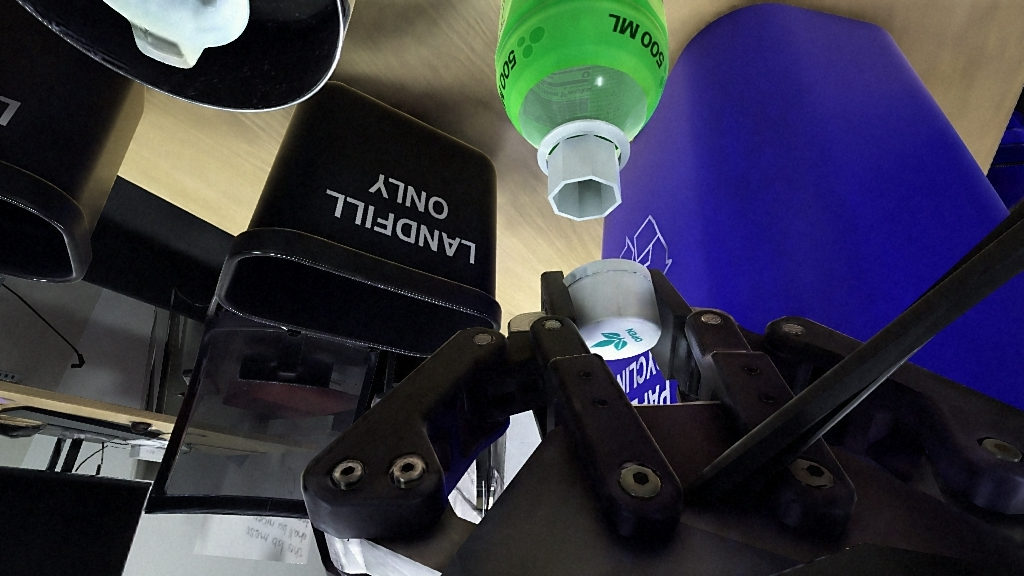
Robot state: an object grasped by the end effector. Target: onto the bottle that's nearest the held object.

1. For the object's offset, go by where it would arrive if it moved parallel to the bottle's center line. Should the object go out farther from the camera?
No
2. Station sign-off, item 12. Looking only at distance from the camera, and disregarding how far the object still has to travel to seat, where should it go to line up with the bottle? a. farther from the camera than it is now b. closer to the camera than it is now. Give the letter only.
b
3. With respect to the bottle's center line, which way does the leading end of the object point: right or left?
left
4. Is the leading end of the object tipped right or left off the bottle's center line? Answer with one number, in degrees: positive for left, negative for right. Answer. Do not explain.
5.2
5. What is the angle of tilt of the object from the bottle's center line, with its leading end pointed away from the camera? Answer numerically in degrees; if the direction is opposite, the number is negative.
5.3
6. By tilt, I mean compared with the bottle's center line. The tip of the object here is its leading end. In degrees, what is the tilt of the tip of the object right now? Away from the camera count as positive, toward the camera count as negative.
+5.3°
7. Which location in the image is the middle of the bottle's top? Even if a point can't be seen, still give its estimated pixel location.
(584, 199)
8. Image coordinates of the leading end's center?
(604, 284)
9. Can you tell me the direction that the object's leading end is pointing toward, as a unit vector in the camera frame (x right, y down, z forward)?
[-0.03, -0.84, 0.54]
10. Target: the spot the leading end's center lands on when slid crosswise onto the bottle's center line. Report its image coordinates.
(586, 266)
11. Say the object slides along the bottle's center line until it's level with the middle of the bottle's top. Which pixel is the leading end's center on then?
(601, 220)
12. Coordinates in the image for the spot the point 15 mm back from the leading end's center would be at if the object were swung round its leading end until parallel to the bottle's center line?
(606, 326)
